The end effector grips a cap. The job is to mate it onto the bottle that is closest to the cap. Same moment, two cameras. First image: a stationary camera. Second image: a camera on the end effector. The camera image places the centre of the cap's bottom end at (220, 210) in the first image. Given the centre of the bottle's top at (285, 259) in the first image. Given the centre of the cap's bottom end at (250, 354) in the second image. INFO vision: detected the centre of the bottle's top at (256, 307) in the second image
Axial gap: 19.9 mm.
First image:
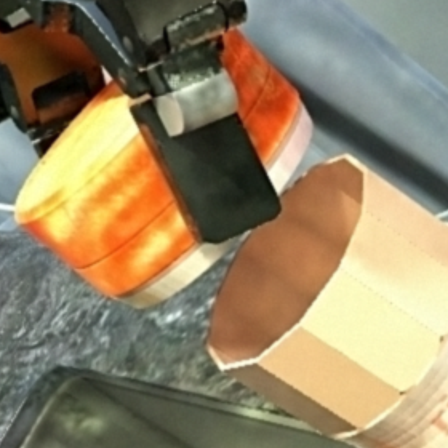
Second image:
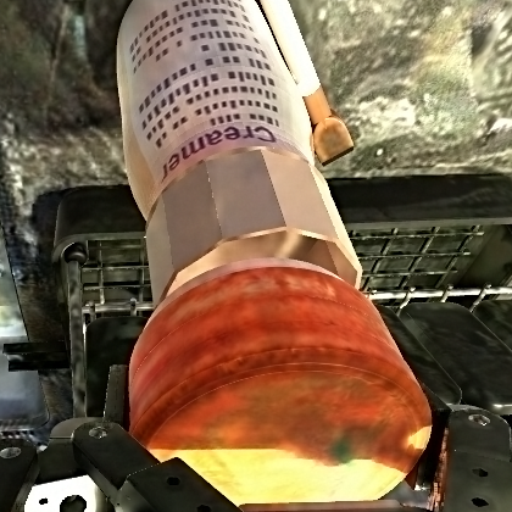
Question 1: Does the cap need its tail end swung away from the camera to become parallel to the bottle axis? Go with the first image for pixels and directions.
No
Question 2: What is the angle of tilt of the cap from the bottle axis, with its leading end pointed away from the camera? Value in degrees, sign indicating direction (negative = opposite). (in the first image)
-6
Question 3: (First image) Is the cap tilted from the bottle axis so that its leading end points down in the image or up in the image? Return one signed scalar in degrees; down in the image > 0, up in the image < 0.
+9
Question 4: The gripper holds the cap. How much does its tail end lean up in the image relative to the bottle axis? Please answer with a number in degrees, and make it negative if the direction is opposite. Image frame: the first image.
+9
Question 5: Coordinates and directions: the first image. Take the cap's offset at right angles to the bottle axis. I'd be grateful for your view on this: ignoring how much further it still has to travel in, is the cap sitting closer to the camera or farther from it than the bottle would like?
farther
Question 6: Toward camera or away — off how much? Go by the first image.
7 mm away from the camera.
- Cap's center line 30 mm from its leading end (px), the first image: (136, 130)
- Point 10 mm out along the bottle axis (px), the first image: (255, 239)
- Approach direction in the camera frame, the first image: [0.74, 0.54, 0.40]
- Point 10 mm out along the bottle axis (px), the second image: (262, 332)
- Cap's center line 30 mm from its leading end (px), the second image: (269, 437)
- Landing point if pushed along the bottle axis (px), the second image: (238, 303)
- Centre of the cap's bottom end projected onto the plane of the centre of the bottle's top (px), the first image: (280, 250)
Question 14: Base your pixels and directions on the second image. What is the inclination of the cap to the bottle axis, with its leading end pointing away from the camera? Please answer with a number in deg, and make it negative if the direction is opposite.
+11
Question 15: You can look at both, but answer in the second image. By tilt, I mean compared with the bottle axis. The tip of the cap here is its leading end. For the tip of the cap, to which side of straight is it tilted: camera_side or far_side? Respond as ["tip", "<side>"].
["tip", "far_side"]
